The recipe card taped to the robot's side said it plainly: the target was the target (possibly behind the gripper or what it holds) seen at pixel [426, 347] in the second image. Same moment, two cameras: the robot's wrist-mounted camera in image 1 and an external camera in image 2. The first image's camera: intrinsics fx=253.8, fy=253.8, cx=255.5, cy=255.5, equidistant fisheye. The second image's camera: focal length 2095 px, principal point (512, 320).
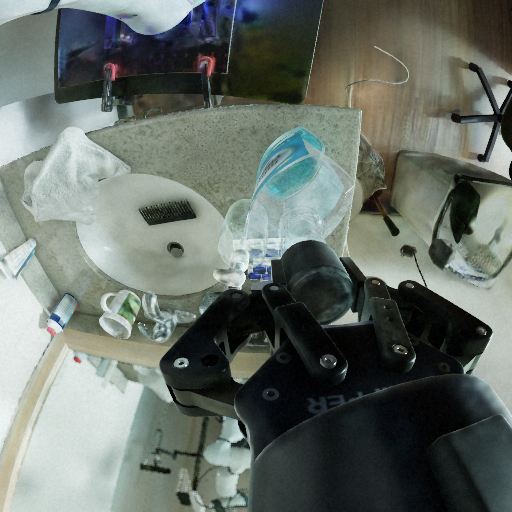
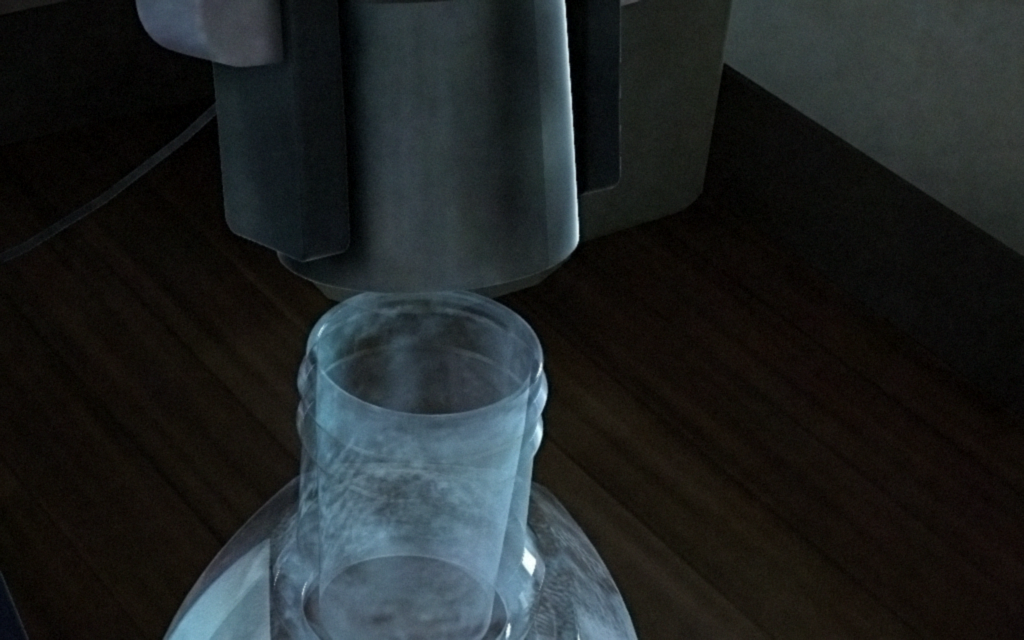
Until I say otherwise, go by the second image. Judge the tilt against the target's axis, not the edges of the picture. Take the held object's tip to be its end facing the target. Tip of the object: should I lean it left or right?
Left.
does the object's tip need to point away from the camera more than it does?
yes
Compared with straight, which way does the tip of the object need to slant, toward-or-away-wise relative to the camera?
Away from the camera
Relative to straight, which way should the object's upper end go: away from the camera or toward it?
Its upper end should go toward the camera.
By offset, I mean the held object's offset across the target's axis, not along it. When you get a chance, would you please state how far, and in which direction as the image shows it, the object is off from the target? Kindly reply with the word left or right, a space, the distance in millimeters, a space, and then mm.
left 0.8 mm
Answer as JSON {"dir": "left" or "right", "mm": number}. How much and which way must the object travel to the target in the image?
{"dir": "right", "mm": 0.8}
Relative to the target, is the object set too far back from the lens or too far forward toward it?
Too far back from the lens, 3.0 mm.
